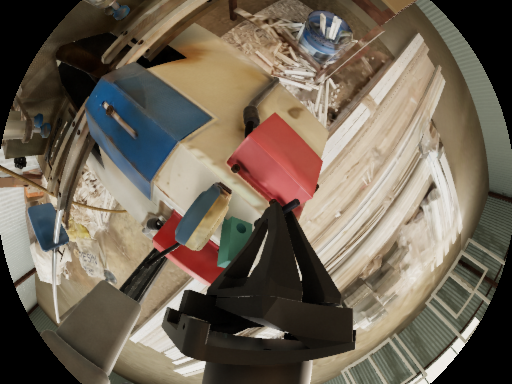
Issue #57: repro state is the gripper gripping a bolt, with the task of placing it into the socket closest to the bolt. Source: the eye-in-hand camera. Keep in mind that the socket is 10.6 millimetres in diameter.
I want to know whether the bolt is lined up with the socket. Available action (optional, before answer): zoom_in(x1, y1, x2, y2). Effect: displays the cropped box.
zoom_in(200, 190, 300, 290)
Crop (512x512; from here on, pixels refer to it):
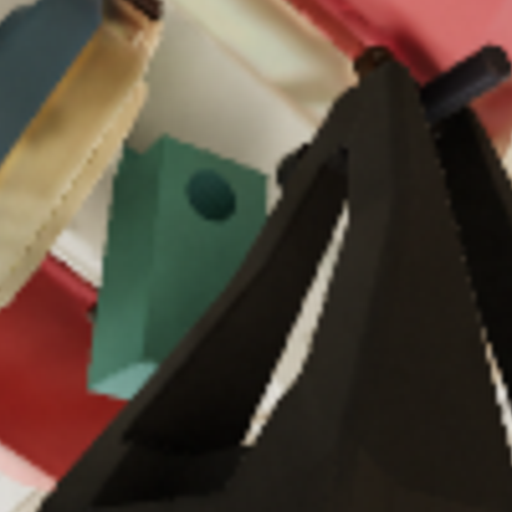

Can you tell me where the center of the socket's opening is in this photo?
(211, 195)

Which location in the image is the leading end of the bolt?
(298, 180)

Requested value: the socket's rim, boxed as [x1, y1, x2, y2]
[186, 169, 235, 222]

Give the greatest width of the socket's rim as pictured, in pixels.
58

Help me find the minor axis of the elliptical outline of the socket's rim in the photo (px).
43

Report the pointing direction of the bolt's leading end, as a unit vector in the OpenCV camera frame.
[-0.56, 0.47, 0.69]

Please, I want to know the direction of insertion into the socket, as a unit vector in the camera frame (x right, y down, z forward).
[-0.58, 0.53, 0.62]

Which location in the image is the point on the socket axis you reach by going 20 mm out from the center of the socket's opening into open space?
(272, 149)

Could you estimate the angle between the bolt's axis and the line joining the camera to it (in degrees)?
41

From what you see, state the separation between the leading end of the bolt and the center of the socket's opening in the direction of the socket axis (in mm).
18.6

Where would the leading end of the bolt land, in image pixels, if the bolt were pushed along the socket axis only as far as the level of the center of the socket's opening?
(240, 221)

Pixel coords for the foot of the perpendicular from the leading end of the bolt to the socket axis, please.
(267, 152)

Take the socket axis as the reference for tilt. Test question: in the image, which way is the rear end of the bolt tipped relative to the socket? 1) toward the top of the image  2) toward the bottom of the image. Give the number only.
2

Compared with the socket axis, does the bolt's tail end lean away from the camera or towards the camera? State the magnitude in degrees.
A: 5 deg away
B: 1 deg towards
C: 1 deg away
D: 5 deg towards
D

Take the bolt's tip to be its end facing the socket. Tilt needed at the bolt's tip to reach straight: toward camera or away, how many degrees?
Toward, 5°

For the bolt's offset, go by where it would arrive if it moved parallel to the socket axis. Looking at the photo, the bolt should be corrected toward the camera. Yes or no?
Yes

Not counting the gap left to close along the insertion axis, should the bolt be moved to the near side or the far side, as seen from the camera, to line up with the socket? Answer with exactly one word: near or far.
near
